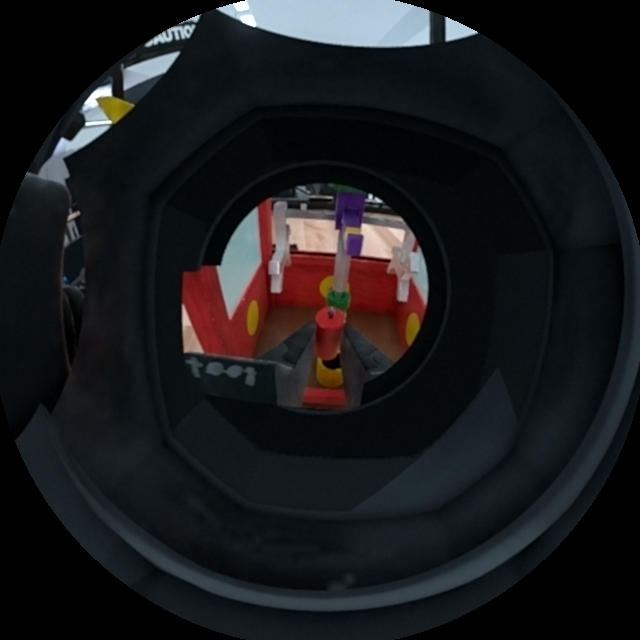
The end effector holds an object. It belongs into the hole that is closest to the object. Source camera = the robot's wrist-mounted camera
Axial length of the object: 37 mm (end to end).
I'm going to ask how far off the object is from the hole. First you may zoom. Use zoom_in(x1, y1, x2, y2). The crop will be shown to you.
zoom_in(250, 250, 390, 390)
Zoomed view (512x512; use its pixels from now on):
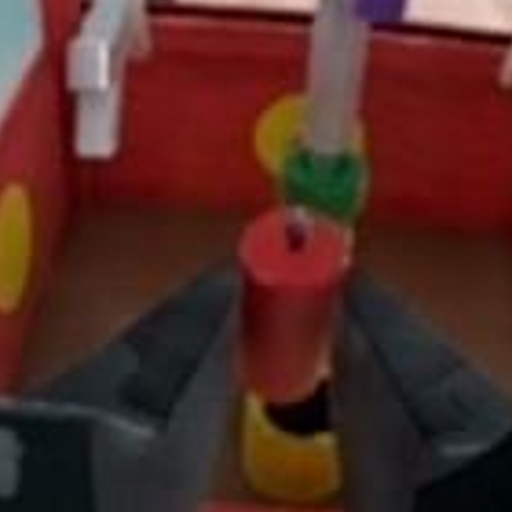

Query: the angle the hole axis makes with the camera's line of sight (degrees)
38°

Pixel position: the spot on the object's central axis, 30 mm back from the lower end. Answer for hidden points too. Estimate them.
(293, 254)

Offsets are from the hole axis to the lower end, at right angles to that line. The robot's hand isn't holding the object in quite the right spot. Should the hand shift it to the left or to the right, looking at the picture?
It should shift it to the right.

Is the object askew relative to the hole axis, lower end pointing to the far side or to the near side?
far side

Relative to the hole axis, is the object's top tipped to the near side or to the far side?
near side

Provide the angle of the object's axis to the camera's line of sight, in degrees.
30°

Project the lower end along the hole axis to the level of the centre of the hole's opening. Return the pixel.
(272, 417)

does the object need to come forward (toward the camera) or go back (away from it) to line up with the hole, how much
back, 4.1 mm

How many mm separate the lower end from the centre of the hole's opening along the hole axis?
13.8 mm

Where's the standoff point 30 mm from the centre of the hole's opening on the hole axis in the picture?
(321, 283)

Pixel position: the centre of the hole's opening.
(303, 403)
